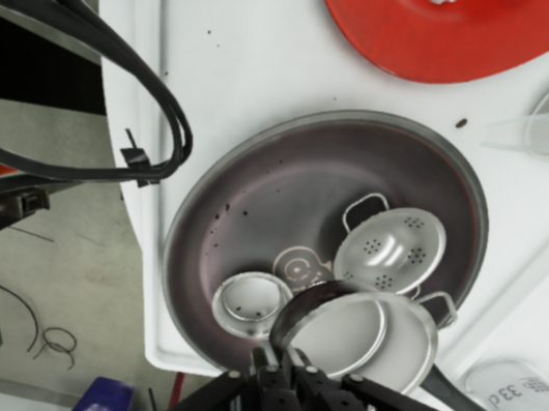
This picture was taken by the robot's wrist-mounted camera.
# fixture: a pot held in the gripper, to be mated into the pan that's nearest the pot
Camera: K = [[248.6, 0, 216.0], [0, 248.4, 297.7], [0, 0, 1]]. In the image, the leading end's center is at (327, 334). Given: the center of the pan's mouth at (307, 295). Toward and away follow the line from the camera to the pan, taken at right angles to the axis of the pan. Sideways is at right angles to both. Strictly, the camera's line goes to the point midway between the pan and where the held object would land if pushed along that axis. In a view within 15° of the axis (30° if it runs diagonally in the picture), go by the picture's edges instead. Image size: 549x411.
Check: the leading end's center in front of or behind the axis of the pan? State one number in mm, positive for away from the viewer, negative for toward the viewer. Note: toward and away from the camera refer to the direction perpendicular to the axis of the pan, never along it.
-18.0
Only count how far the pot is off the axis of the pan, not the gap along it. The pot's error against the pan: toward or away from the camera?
Toward
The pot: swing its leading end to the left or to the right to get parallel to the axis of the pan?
Right
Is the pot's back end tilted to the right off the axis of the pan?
Yes
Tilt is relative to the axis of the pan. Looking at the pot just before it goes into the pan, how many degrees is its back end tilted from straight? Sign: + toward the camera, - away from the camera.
+5°
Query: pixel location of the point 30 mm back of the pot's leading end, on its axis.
(347, 360)
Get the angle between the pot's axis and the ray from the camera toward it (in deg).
41°
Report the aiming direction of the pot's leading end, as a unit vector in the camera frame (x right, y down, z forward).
[-0.03, -0.42, 0.91]
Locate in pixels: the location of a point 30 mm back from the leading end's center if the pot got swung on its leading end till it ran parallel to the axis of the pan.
(340, 365)
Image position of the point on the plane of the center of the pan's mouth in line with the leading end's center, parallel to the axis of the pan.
(303, 281)
